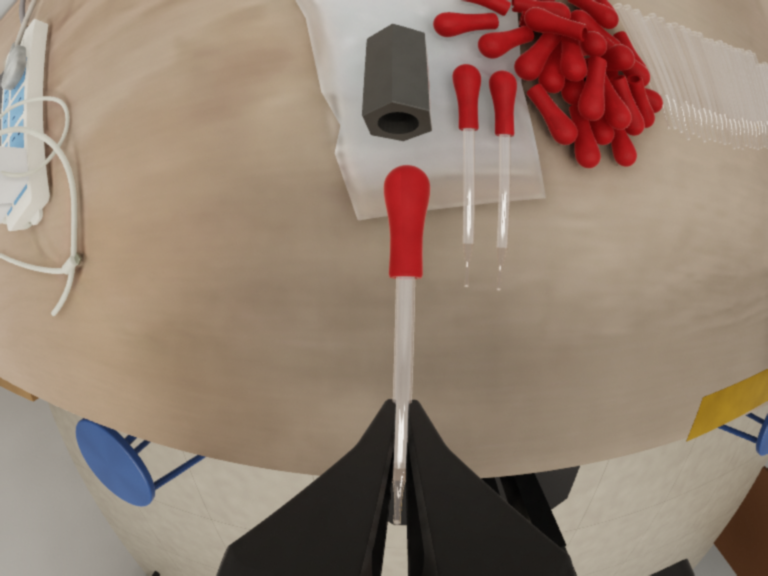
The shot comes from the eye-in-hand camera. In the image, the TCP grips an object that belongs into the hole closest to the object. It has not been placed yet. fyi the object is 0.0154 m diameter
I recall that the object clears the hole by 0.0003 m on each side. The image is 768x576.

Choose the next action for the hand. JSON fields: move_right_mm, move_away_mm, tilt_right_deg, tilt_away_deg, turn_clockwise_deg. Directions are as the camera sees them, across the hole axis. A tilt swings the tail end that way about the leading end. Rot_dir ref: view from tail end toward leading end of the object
{"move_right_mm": -3.2, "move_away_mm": 9.5, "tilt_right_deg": 1, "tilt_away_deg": 0, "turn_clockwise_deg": 0}
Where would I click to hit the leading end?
(407, 167)
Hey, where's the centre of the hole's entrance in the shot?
(398, 123)
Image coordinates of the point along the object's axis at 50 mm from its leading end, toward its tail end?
(404, 318)
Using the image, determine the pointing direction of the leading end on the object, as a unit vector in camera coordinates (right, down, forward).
[0.03, -1.00, 0.09]
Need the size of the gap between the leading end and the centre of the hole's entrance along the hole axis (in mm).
24 mm
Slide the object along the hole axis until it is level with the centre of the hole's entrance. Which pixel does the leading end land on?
(406, 109)
